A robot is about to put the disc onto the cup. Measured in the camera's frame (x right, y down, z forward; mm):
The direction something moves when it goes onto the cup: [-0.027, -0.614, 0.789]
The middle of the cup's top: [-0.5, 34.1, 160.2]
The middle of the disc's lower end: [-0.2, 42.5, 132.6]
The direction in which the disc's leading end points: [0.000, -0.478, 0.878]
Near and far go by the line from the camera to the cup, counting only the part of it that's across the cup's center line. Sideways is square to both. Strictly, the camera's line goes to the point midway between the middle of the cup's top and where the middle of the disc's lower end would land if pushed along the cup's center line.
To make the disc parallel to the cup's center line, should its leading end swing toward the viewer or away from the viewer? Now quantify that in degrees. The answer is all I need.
Toward, 9°

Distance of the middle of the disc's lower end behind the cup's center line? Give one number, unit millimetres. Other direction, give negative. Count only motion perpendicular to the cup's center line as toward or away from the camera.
-10.3

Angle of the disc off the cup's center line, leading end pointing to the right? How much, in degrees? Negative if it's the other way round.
1
